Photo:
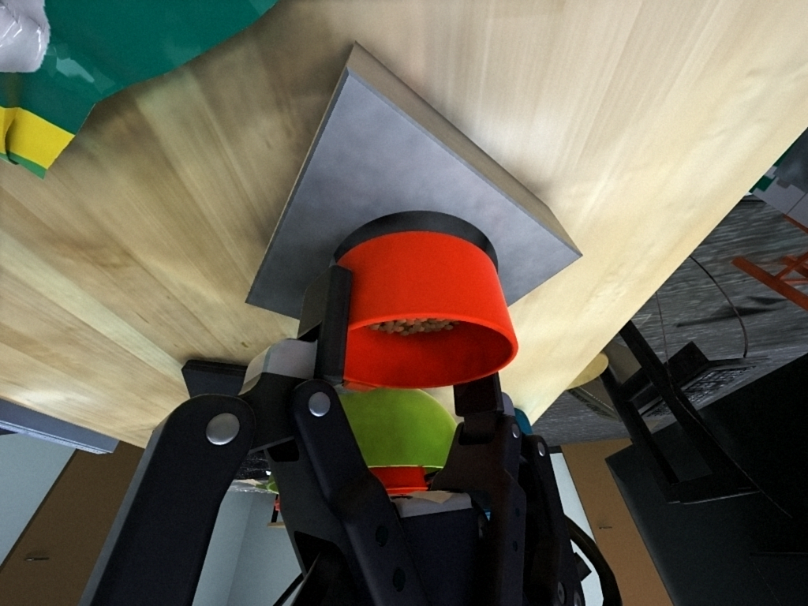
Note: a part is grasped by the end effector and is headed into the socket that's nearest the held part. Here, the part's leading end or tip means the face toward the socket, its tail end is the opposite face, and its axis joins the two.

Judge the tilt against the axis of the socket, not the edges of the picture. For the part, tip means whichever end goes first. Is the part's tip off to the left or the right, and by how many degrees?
The right, 3°
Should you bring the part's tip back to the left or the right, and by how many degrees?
The left, 3°
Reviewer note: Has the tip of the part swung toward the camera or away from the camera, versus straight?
The tip has swung 8° toward the camera.
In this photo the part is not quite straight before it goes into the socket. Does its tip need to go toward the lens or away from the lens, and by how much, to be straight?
Away from the lens, 8°
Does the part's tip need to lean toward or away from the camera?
It needs to lean away from the camera.
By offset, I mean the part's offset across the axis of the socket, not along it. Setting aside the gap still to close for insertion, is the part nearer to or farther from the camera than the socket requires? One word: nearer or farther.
nearer
